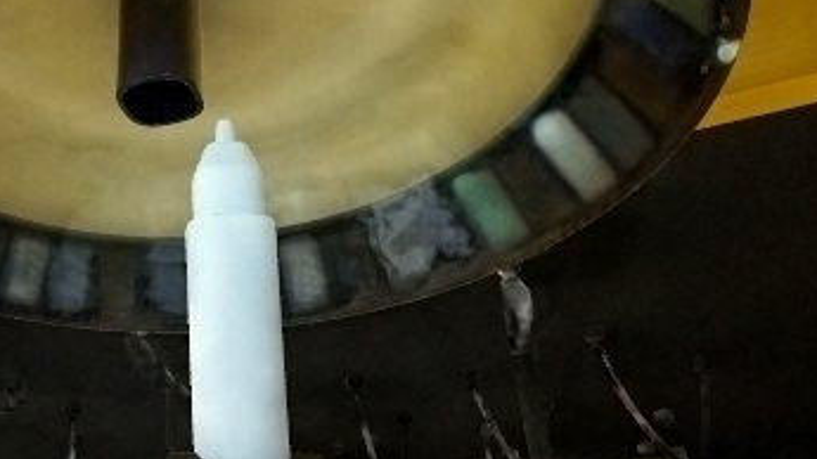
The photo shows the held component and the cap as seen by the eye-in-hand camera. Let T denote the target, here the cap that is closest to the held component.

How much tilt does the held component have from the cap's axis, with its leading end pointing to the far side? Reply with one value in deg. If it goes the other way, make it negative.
-7

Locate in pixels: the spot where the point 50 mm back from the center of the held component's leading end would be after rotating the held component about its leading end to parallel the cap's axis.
[234, 337]

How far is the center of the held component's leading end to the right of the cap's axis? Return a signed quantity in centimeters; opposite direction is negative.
1.37

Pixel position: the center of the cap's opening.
[160, 102]

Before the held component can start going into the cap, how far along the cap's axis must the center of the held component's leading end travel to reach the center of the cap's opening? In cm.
0.25 cm

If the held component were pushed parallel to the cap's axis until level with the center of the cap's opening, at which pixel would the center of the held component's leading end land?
[223, 110]

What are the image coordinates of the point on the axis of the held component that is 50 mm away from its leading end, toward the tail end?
[235, 346]

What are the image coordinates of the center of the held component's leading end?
[224, 120]

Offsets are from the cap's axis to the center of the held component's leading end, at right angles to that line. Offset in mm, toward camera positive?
-4.3 mm
